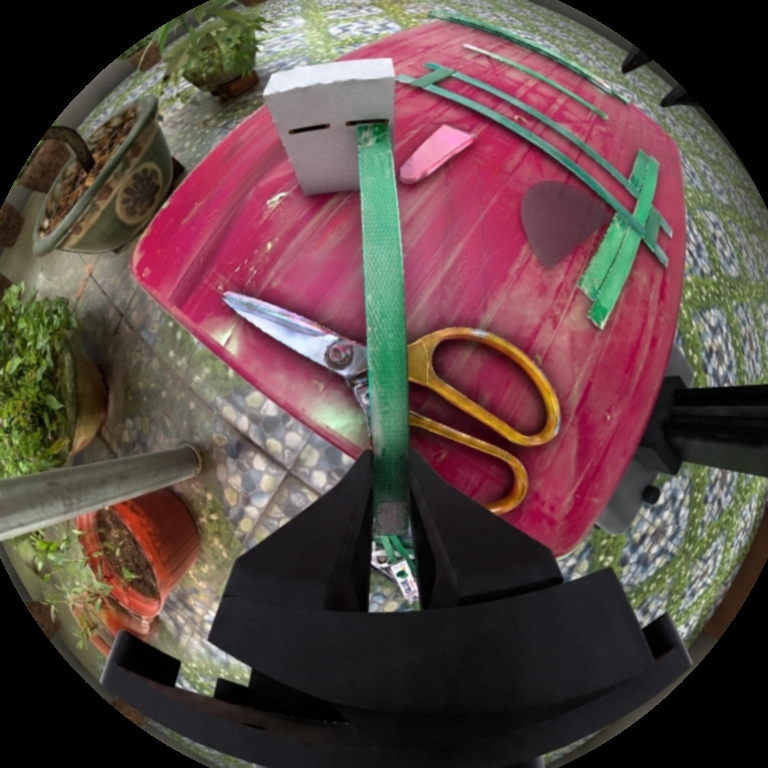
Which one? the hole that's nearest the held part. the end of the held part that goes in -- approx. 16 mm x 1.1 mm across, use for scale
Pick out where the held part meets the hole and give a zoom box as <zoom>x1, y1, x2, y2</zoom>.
<zoom>310, 100, 420, 210</zoom>
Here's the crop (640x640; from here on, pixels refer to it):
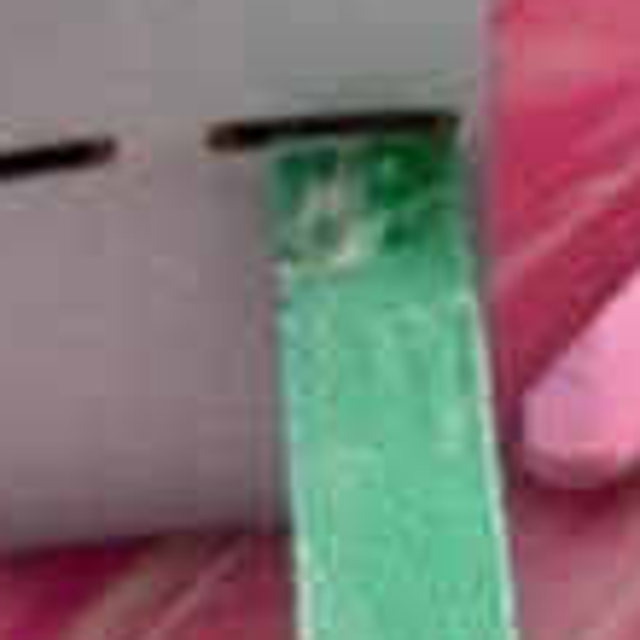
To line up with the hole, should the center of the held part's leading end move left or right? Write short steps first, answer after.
Leading end at [363, 139], hole at [332, 128]
Gap along the axis ≈ 1.5 mm
Pushed straight in, it lands at [362, 131]
Its miss has a component of 30.1 px right
Scale that way ≈ 11.7 px/mm
Offset = 30.1 / 11.7 = 2.6 mm
=> left
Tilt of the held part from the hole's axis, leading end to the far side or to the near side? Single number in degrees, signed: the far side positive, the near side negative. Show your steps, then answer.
Leading end at [363, 139]
30 mm back along its center line: [374, 380]
If it were straight, that would be at [372, 350]
The difference has a component of 31.4 px to the far side
At about 8.52 px/mm, that's 31.4 / 8.52 = 3.7 mm
Its back end leans asin(3.7 / 30) = 7° that way, so its leading end points to the near side
=> -7
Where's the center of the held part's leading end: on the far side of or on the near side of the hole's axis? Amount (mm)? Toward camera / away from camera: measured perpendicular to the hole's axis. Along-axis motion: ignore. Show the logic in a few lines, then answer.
Leading end at [363, 139], hole at [332, 128]
Gap along the axis ≈ 1.5 mm
Pushed straight in, it lands at [362, 131]
Its miss has a component of 3.6 px to the far side
Scale that way ≈ 8.26 px/mm
Offset = 3.6 / 8.26 = 0.4 mm
=> far side, 0.4 mm
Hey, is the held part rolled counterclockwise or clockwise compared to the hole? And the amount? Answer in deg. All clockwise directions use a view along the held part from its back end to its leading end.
clockwise, 1 degree
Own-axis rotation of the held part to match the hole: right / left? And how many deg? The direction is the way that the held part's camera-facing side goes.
left, 1 degree
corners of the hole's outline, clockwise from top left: [227, 125], [435, 112], [436, 135], [231, 148]
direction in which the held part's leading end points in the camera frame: [-0.05, -1.00, -0.08]
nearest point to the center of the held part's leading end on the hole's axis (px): [332, 137]
